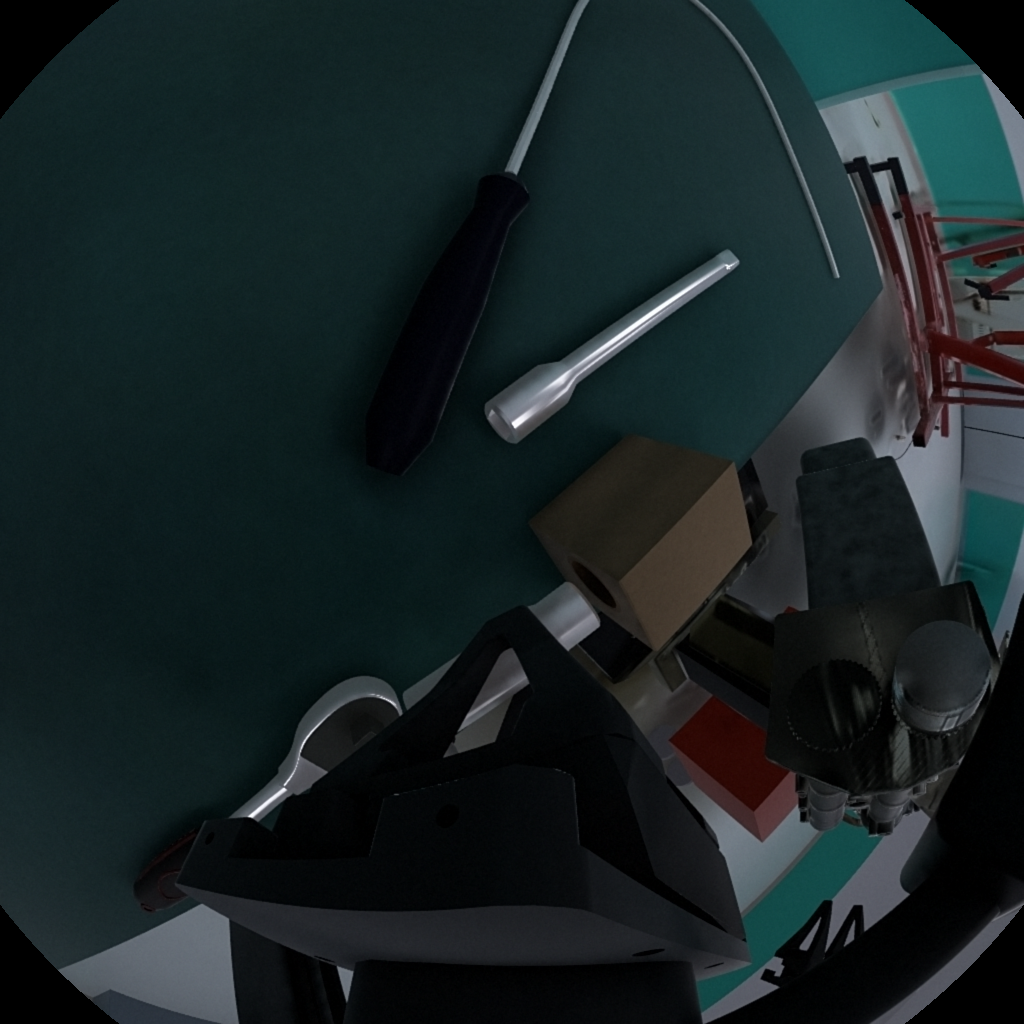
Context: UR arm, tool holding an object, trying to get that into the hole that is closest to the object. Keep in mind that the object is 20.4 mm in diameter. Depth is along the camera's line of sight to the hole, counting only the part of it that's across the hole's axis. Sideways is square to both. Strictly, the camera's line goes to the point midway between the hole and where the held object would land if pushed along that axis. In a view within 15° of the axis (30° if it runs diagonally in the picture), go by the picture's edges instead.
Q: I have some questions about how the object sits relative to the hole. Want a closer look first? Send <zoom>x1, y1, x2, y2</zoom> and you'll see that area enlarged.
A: <zoom>440, 500, 650, 710</zoom>
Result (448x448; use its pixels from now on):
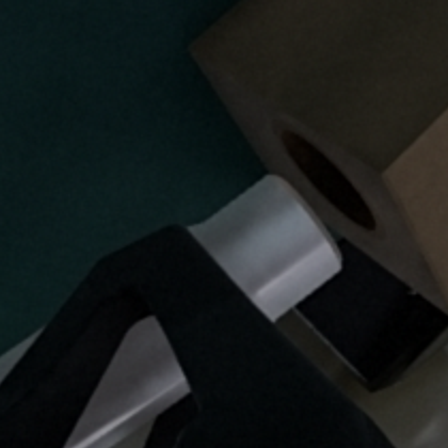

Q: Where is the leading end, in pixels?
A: (308, 218)

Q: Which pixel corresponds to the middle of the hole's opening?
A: (327, 180)

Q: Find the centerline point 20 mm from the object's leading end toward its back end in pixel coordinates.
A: (201, 299)

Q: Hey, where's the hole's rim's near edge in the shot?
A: (338, 169)

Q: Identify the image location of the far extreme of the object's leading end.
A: (302, 224)

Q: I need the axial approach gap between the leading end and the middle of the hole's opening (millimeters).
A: 7.6 mm

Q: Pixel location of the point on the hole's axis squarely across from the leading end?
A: (293, 213)

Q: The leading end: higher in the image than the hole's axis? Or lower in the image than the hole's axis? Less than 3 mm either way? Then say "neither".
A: neither

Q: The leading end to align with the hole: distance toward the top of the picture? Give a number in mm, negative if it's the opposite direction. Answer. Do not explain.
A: 2.3

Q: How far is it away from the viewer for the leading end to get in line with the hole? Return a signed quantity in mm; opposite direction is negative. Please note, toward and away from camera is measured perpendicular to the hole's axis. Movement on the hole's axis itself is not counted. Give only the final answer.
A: 6.7

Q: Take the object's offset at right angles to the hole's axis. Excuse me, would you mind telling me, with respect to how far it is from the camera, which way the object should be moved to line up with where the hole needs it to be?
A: Farther from the camera

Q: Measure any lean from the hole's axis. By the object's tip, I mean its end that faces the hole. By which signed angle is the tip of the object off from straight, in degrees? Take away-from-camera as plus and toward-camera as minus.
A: -2°

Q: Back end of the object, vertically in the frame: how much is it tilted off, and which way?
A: 6°, up
